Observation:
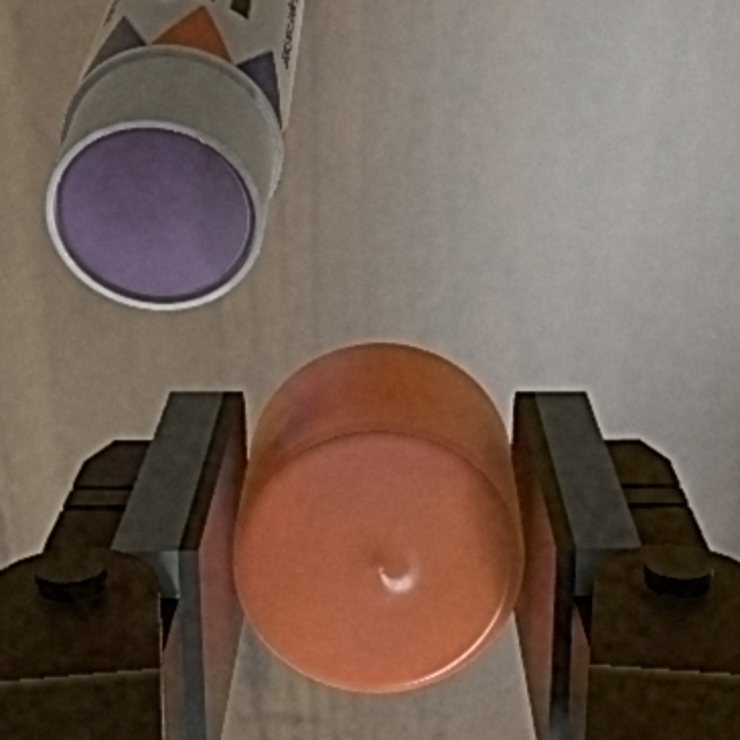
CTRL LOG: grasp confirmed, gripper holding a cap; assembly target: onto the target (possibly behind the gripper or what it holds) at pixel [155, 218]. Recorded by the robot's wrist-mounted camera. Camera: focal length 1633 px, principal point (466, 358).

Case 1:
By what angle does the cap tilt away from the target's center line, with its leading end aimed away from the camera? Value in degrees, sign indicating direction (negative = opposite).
+17
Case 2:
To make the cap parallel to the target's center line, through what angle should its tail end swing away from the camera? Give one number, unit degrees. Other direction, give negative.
+17
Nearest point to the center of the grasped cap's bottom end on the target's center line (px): (115, 368)
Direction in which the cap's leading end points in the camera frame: [-0.04, -0.29, 0.96]
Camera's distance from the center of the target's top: 19.1 cm
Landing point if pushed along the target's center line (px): (384, 311)
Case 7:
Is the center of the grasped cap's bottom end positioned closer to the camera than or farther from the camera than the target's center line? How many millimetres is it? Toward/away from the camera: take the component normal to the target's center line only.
8 mm farther
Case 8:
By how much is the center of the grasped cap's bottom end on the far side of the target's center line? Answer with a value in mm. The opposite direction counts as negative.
+8
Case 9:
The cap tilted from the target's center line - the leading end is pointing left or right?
Right
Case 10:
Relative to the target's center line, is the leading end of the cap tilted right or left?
Right
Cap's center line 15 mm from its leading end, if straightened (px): (379, 563)
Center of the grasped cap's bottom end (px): (381, 467)
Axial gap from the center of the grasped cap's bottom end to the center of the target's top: 30 mm
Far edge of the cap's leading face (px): (360, 586)
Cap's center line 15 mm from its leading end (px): (379, 523)
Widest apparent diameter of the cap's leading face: 263 px
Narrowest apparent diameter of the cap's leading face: 244 px
